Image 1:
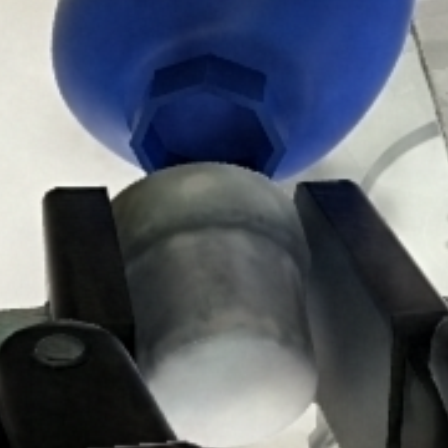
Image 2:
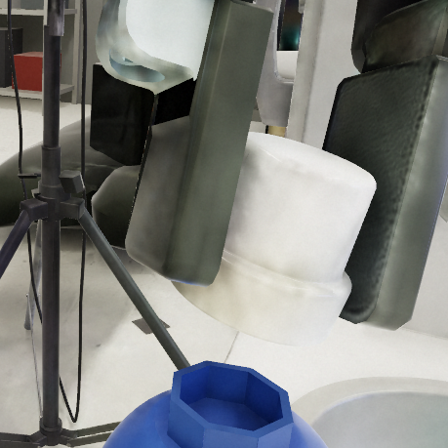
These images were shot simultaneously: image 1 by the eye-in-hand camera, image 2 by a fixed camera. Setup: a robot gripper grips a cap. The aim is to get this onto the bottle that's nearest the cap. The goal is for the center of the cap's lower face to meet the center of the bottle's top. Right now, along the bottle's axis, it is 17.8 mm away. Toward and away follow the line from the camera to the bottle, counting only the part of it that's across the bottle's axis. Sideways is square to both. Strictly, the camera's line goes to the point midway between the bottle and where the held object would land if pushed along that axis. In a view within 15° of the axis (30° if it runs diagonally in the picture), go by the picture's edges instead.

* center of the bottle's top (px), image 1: x=206, y=147
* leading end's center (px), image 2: x=243, y=297
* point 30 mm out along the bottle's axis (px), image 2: x=253, y=222
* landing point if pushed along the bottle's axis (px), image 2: x=230, y=395
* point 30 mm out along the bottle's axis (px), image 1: x=183, y=309
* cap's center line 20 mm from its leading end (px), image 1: x=223, y=367
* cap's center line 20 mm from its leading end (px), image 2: x=296, y=177
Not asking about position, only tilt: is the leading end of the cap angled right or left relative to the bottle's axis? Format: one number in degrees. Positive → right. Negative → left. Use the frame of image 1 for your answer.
-14.2
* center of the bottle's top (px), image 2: x=229, y=395
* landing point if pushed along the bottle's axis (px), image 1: x=206, y=148
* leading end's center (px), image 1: x=194, y=239
